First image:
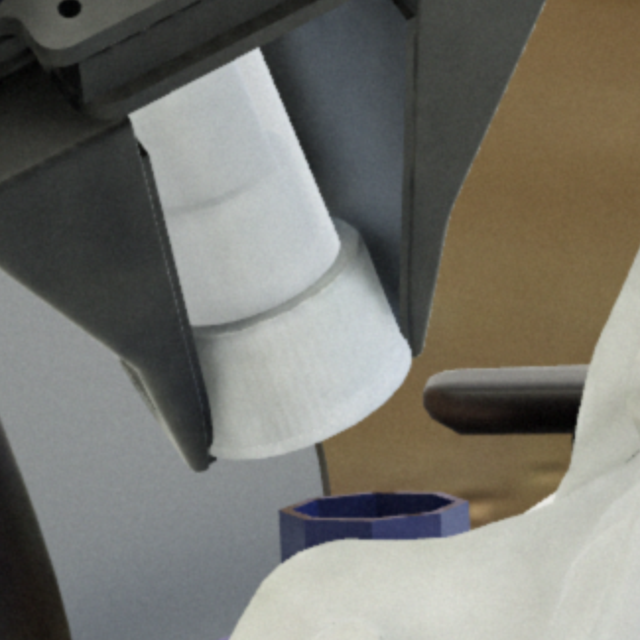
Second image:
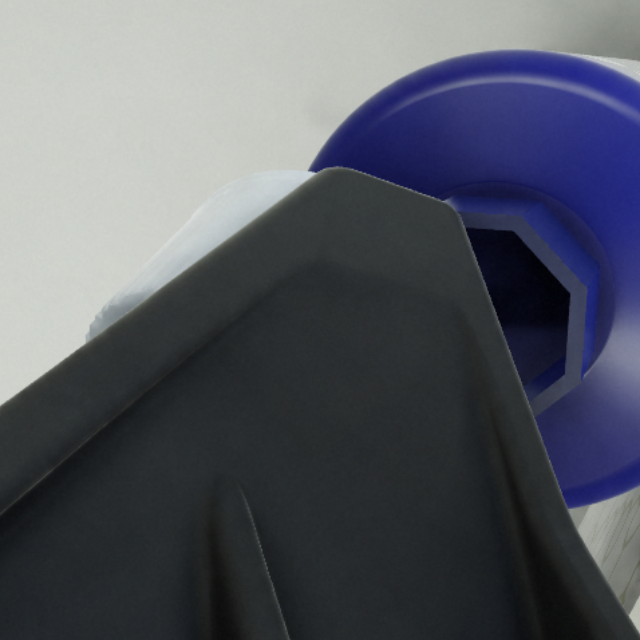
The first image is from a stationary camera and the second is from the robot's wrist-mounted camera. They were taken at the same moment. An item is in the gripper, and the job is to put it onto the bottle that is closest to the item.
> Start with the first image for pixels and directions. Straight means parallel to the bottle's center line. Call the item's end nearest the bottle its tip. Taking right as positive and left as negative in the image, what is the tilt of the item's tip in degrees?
17.7°

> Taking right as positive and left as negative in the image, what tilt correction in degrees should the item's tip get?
-17.7°

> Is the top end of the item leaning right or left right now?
Left

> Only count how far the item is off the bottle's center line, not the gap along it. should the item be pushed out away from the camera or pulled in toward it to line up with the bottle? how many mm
pulled in toward the camera, 6 mm

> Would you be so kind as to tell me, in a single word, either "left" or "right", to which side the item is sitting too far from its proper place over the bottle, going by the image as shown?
left

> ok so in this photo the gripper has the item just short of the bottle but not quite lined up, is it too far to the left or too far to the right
too far to the left

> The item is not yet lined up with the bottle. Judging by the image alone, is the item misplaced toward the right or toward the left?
Toward the left

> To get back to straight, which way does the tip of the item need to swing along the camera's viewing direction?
Toward the camera

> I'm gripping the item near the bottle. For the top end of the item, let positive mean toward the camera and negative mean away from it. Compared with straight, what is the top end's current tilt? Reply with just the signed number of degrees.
19.2
